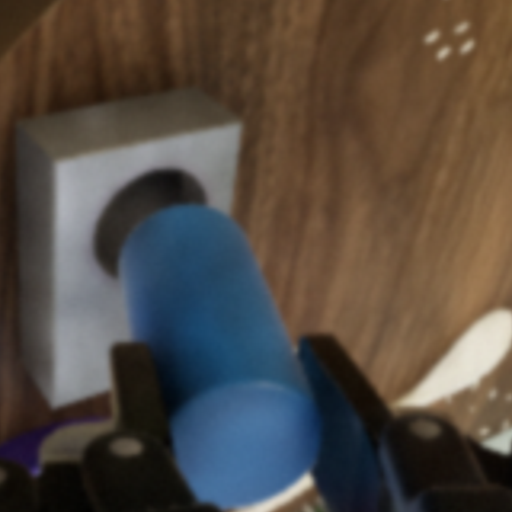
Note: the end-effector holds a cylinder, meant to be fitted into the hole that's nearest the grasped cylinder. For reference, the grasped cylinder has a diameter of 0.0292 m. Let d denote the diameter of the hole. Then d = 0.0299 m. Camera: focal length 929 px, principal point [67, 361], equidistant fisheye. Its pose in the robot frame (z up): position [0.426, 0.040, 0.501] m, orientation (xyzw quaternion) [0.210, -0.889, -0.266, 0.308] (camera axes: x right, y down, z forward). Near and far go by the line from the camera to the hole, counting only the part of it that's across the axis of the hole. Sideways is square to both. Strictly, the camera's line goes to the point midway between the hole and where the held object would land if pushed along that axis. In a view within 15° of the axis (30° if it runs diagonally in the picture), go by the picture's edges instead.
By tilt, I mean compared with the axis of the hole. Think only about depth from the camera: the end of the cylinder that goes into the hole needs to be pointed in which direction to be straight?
Toward the camera
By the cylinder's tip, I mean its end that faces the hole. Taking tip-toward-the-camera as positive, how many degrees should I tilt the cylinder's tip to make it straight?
18.2 degrees
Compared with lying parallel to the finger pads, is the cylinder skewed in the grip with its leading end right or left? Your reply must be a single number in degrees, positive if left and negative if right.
1.5
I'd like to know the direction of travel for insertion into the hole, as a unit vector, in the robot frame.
[0.00, 0.00, -1.00]
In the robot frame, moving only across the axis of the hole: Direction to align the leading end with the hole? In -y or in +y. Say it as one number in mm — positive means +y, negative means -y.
-0.4
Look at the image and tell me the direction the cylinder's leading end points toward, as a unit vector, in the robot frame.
[-0.36, -0.16, -0.92]
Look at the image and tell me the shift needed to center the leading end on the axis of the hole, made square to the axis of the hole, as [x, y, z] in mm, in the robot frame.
[0.1, -0.4, 0.0]
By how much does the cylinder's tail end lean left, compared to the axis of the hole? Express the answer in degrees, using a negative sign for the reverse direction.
14.4
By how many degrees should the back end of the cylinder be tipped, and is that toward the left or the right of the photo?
14.4°, toward the right.
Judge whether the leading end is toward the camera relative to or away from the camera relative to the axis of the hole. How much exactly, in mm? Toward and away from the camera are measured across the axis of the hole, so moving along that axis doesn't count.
0.2 mm away
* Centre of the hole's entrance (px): [151, 226]
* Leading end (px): [184, 262]
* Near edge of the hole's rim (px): [117, 191]
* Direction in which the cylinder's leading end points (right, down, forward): [-0.06, -0.61, 0.79]
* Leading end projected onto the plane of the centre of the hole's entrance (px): [151, 228]
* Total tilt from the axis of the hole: 23.0°
